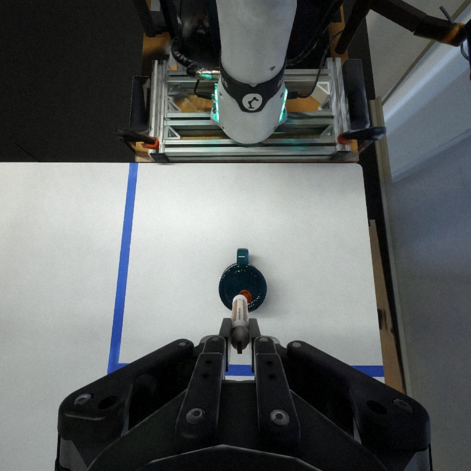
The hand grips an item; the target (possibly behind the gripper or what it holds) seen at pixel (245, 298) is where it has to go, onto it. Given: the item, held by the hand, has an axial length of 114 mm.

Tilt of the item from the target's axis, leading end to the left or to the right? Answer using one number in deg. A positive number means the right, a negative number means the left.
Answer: 1
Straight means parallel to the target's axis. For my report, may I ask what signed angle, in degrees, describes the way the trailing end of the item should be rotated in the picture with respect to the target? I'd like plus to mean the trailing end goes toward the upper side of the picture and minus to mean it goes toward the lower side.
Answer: +5°
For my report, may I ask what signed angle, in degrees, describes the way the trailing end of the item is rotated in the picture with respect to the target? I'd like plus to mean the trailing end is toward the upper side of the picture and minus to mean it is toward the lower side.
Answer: -5°
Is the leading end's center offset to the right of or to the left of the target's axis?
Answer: Left
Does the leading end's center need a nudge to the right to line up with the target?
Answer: Yes
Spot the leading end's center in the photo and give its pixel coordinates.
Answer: (240, 301)
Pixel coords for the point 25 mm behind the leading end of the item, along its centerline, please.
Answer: (240, 308)
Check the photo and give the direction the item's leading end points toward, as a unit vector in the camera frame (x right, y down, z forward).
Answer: [0.03, 0.07, 1.00]
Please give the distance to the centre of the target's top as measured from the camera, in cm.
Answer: 25.9 cm
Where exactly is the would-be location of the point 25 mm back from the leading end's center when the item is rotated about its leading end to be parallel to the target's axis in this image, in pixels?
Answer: (240, 306)
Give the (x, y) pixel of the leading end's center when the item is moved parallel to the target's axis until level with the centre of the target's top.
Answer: (239, 300)
